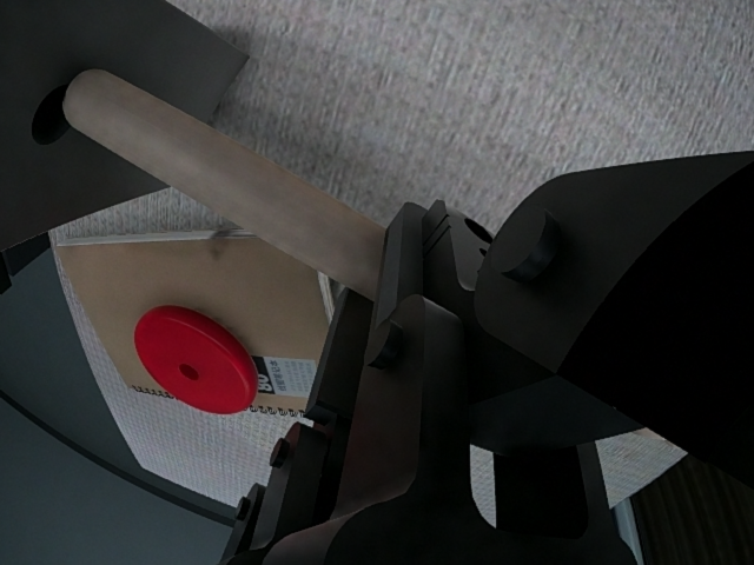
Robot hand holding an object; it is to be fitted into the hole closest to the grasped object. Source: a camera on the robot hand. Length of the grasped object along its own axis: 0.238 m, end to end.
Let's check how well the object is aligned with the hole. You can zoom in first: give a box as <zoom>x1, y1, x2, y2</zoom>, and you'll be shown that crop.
<zoom>0, 0, 240, 240</zoom>
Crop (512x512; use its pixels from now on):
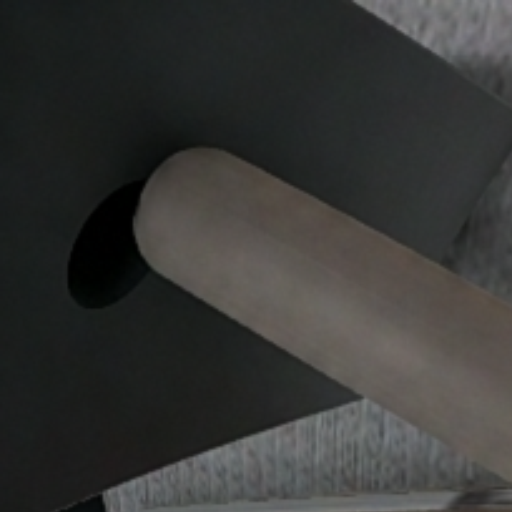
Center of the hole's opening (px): (120, 245)
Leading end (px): (166, 197)
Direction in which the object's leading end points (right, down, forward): [-0.85, -0.47, -0.22]
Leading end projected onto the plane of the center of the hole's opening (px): (158, 192)
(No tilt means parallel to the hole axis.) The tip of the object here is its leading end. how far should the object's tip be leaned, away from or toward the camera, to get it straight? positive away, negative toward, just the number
-2°
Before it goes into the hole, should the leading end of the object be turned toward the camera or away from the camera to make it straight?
toward
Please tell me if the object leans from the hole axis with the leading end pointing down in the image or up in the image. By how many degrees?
Down, 6 degrees
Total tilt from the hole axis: 6 degrees
